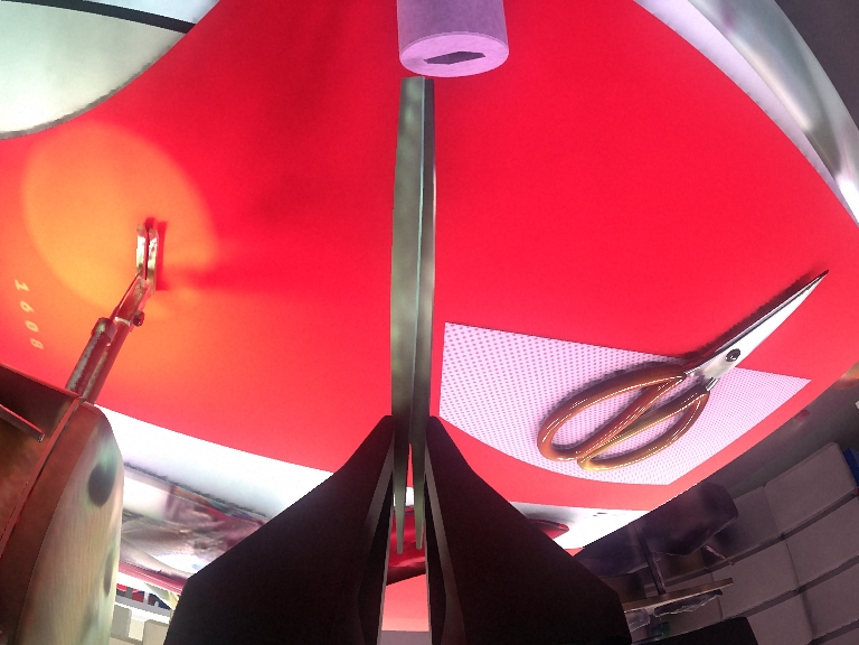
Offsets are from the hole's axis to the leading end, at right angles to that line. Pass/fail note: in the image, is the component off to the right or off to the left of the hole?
Off to the left

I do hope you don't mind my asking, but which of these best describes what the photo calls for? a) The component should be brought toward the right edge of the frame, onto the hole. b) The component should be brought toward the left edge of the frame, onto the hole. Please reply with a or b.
a

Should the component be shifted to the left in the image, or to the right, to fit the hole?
It should be shifted to the right.

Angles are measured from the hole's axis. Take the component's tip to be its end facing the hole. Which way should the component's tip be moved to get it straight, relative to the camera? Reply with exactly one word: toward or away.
away

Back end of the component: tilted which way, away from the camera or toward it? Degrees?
Away from the camera, 7°

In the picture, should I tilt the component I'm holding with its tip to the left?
Yes

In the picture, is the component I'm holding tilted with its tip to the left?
No

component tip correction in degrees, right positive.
-5
